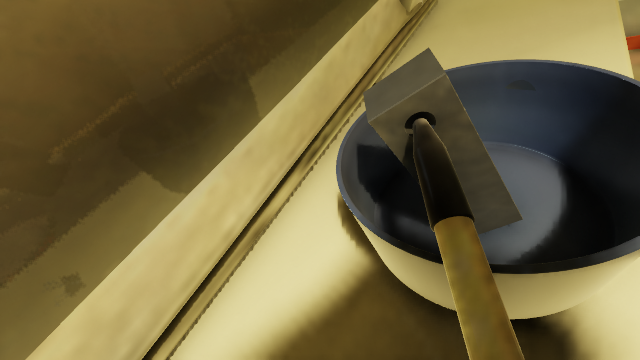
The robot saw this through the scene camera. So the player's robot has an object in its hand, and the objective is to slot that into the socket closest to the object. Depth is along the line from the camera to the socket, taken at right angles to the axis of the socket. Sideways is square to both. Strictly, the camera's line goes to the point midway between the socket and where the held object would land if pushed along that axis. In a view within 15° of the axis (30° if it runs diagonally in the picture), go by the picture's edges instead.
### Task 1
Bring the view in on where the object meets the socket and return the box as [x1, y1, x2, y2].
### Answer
[340, 100, 480, 240]
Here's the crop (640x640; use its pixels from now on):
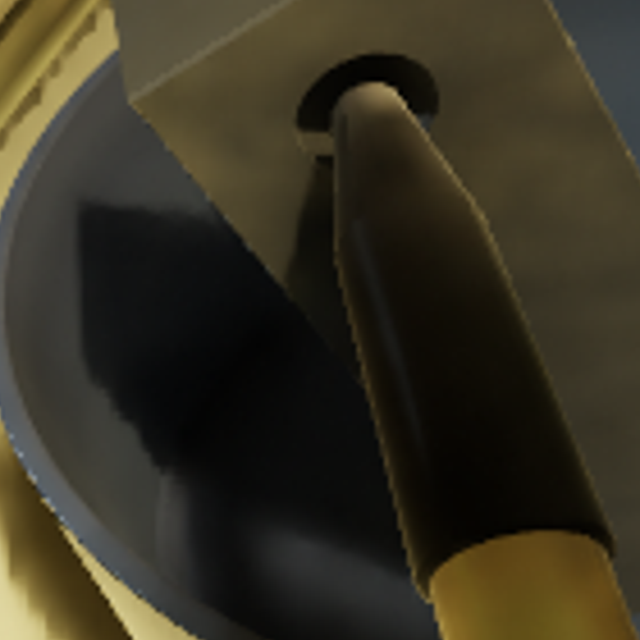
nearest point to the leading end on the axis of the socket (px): (371, 127)

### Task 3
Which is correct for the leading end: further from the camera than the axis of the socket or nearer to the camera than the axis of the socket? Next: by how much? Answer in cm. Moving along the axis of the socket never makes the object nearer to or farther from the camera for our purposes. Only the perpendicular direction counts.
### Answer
nearer, 0.18 cm
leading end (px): (364, 105)

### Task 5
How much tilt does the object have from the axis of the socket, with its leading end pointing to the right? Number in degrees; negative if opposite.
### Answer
2

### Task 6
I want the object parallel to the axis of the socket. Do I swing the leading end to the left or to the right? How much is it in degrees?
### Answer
left, 2 degrees

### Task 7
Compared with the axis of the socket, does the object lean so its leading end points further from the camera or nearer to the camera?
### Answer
nearer

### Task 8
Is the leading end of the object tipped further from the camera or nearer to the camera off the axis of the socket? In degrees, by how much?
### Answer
nearer, 7 degrees
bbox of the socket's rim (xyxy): [295, 53, 438, 170]
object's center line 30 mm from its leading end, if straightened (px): (504, 456)
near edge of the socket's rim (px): (344, 60)
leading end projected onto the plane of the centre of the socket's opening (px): (359, 92)
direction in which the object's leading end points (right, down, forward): [0.00, -0.79, 0.62]
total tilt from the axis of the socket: 8 degrees
